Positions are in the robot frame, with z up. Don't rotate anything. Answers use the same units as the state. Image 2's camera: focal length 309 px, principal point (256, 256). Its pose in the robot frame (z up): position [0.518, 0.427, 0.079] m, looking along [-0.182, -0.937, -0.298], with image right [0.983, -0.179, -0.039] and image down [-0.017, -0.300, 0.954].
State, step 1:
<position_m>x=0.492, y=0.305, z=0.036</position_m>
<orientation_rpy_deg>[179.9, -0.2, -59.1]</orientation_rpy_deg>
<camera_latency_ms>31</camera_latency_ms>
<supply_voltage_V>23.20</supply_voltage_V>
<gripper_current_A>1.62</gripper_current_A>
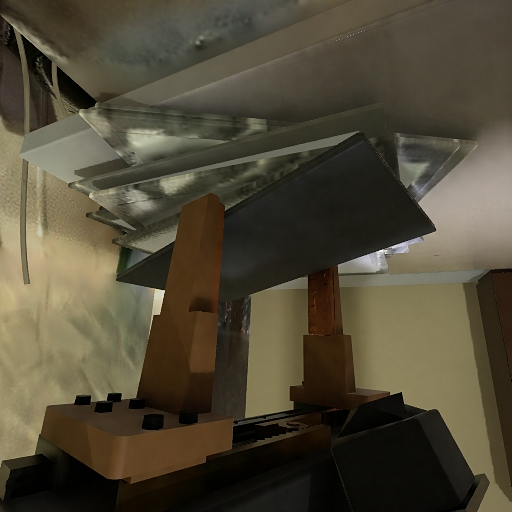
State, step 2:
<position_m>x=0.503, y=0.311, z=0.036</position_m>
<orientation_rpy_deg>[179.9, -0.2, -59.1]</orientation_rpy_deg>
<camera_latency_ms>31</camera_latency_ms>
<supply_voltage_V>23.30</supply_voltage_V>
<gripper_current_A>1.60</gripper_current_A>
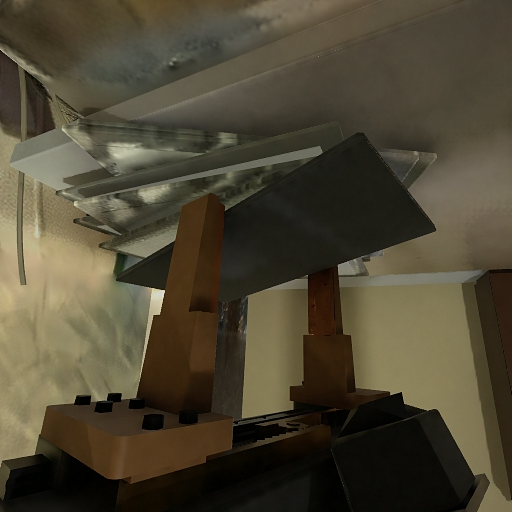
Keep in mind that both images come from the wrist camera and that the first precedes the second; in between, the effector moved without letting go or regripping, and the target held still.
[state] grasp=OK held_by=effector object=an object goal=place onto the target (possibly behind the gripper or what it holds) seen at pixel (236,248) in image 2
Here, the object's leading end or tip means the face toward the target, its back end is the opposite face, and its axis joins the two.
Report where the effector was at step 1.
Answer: x=0.492, y=0.305, z=0.036
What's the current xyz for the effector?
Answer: x=0.503, y=0.311, z=0.036
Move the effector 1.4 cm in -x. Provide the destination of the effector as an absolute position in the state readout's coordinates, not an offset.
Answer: x=0.489, y=0.311, z=0.036
